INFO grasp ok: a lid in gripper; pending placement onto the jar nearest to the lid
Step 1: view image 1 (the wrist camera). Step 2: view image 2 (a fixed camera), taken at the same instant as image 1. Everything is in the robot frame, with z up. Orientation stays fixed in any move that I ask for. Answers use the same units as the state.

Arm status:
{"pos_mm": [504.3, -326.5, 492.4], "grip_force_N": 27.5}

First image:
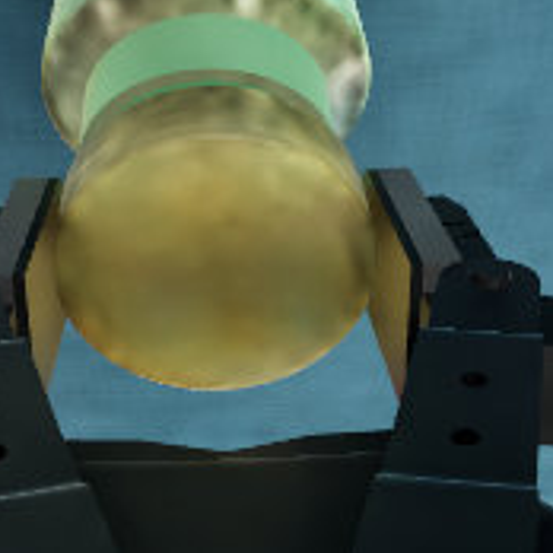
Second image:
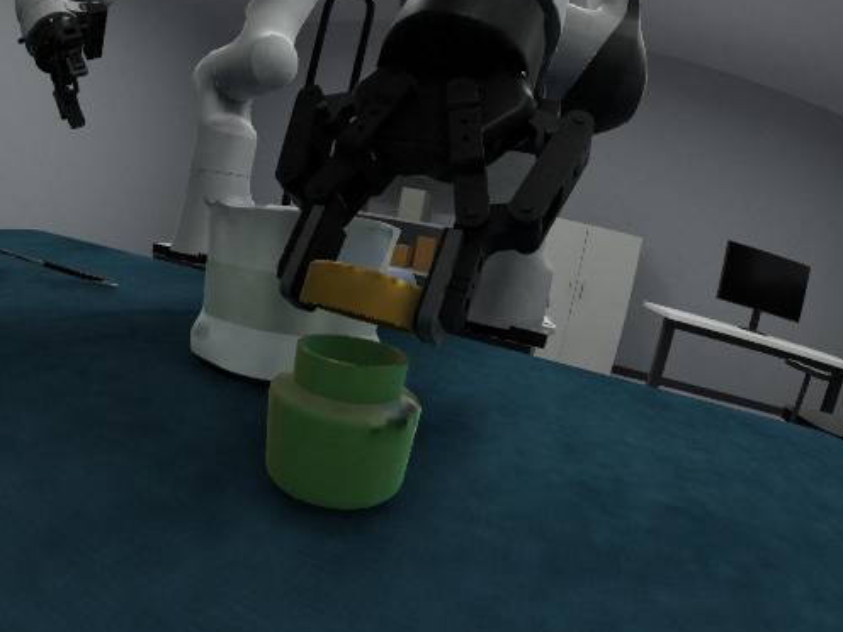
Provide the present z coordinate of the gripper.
492.4 mm

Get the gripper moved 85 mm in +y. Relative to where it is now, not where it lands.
[0.0, 85.0, 0.0]
